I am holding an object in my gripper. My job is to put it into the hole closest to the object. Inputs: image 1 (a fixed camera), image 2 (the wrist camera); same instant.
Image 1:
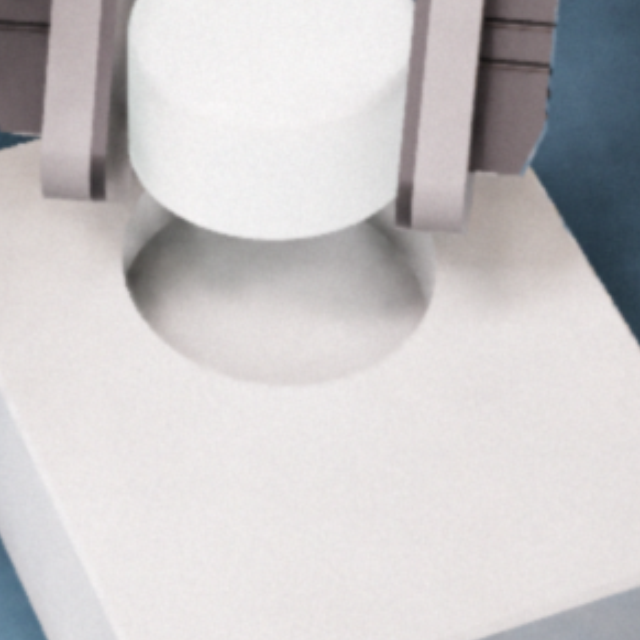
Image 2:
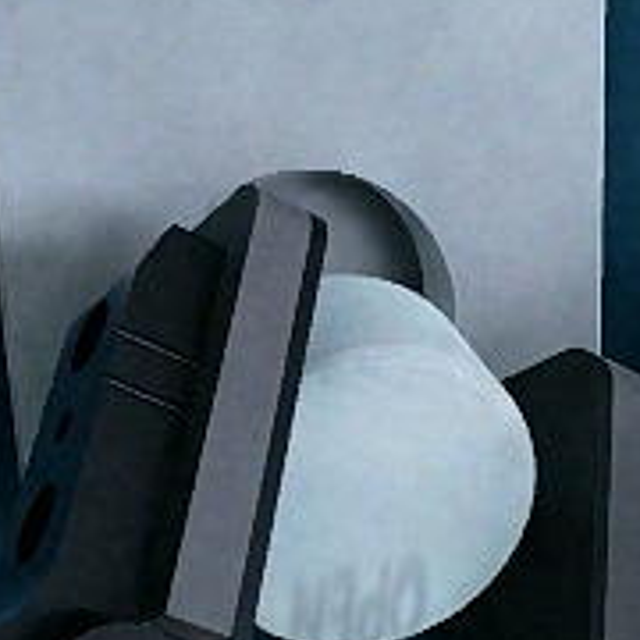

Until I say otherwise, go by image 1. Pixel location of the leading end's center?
(273, 141)
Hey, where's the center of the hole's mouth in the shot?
(278, 258)
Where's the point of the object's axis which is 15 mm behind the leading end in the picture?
(274, 32)
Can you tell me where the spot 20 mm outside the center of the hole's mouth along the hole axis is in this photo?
(291, 138)
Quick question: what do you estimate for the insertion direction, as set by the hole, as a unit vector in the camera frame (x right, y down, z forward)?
[0.03, 0.63, 0.78]
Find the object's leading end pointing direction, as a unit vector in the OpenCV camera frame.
[0.07, 0.74, 0.67]
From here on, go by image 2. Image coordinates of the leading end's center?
(325, 420)
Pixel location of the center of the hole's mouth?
(304, 328)
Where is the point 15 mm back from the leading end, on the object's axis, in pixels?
(369, 501)
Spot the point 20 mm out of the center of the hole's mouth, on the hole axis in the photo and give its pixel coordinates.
(358, 383)
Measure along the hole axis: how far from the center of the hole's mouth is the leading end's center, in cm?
1.2 cm
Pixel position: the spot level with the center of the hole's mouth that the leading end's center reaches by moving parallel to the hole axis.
(295, 384)
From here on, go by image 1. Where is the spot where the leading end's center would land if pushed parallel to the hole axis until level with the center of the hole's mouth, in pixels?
(266, 213)
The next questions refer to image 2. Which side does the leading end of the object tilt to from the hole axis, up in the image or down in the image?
up
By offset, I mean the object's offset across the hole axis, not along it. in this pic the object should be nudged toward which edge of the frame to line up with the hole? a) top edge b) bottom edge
a
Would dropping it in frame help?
No
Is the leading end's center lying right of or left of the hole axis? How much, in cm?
left, 0.1 cm
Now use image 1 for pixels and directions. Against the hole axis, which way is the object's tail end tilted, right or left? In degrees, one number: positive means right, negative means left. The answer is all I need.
-4
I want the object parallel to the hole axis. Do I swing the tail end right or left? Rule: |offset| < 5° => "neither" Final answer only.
neither
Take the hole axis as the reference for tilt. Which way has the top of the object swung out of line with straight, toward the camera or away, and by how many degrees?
Away from the camera, 8°
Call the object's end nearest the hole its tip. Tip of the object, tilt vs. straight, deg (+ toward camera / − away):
8°
